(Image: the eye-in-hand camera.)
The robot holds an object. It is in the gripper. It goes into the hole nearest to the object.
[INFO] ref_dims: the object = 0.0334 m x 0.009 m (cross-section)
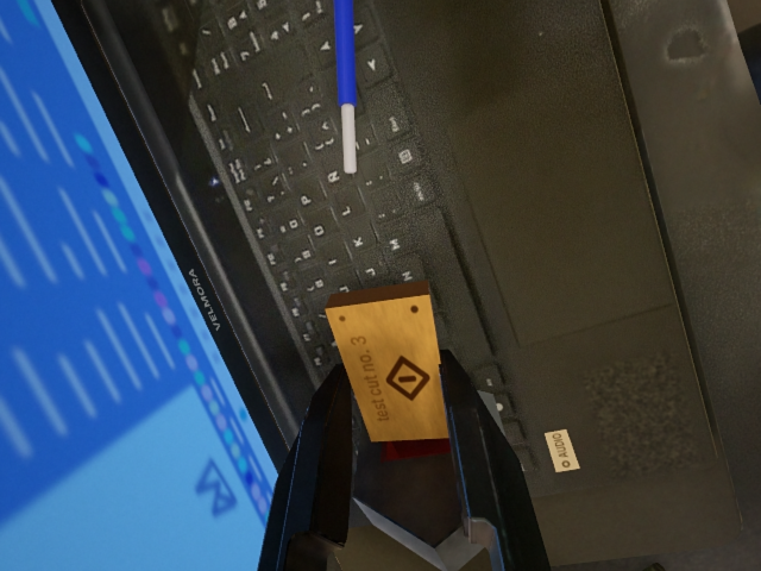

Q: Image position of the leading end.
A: [411, 430]

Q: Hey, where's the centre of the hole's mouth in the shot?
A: [426, 441]

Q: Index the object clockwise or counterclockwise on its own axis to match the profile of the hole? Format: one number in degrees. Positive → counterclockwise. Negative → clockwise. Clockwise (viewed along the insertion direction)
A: +0.4

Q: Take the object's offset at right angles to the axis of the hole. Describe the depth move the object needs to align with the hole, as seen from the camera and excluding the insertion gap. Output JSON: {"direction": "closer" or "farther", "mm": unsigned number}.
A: {"direction": "closer", "mm": 3}

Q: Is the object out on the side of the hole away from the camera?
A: Yes

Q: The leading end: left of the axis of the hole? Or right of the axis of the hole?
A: left

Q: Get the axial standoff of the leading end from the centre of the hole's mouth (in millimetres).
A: 7 mm

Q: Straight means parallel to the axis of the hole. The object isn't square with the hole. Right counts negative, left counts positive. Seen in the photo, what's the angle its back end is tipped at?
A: -7.5°

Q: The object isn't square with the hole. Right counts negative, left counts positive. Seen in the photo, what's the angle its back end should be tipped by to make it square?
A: 7.5°

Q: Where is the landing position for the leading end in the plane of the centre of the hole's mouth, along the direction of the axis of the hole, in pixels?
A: [416, 440]

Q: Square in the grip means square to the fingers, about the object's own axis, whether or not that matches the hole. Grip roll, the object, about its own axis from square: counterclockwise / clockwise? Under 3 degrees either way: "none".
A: none

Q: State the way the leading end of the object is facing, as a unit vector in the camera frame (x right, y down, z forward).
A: [0.21, 0.85, 0.48]

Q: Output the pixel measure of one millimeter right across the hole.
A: 2.4

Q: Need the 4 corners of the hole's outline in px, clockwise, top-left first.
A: [387, 435], [466, 422], [471, 448], [386, 459]
